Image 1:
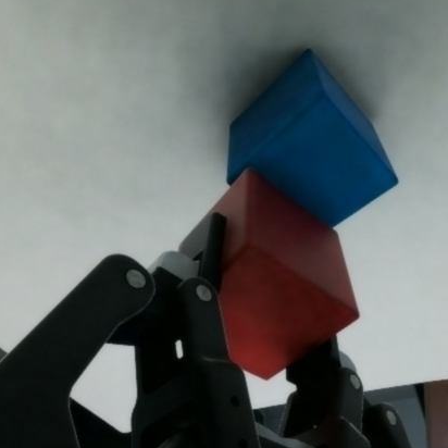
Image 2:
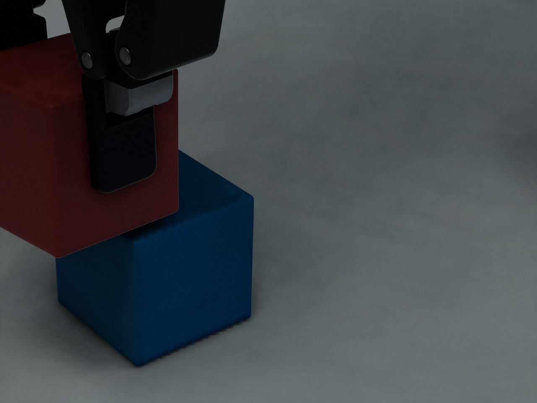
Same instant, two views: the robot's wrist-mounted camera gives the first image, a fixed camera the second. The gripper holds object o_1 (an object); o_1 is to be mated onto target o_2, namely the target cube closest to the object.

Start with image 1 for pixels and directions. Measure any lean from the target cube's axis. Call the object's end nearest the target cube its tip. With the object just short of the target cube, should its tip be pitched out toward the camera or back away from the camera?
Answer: Out toward the camera
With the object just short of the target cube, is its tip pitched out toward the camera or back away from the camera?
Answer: Back away from the camera
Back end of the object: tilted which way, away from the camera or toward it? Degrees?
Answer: Toward the camera, 5°
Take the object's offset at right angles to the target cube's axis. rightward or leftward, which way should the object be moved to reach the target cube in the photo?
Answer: rightward
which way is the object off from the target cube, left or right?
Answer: left
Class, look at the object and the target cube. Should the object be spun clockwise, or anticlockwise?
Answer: clockwise
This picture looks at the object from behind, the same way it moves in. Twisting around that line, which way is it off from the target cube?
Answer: Counterclockwise.
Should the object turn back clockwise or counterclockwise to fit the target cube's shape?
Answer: clockwise
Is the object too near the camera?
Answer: No
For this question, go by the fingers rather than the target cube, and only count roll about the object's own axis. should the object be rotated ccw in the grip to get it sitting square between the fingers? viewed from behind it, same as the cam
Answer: no
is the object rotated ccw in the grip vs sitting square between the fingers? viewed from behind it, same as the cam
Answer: yes
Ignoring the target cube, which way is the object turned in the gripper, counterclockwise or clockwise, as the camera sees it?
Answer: It's turned counterclockwise in the gripper.
